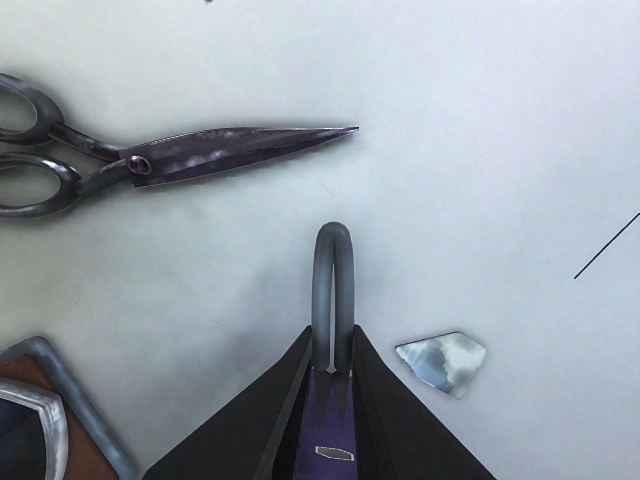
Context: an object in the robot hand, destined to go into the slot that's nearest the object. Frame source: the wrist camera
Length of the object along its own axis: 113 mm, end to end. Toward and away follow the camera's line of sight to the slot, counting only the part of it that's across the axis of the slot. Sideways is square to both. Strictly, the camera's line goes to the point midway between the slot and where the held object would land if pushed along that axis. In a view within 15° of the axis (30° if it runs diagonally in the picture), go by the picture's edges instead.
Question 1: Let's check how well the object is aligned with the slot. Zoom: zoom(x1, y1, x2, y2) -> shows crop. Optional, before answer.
zoom(280, 350, 410, 480)
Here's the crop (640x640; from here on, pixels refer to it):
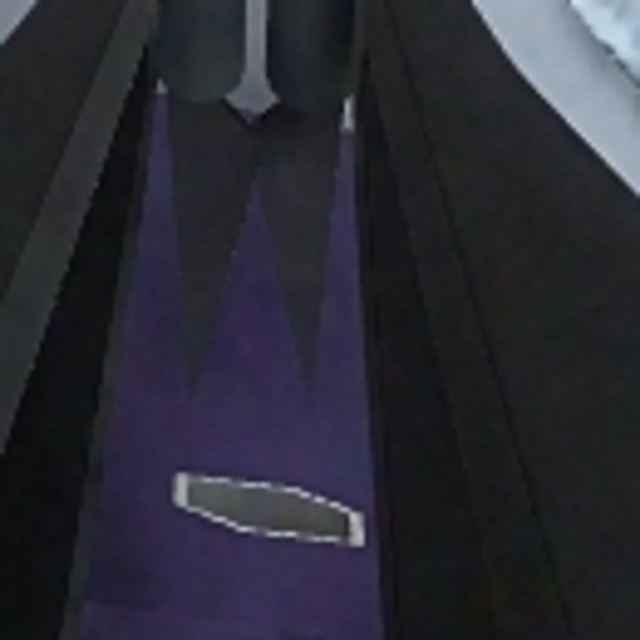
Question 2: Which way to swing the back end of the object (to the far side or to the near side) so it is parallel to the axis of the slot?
far side
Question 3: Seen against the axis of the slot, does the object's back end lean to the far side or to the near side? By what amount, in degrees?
near side, 6 degrees
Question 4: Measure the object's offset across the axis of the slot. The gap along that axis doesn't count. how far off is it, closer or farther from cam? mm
farther, 4.6 mm
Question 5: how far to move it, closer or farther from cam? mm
closer, 4.6 mm
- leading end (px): [250, 403]
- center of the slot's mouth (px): [269, 509]
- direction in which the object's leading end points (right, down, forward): [0.00, 0.98, 0.21]
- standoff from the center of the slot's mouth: 4.7 mm
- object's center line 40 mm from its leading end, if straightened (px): [357, 97]
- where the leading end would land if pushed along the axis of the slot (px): [239, 436]
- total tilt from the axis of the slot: 15 degrees
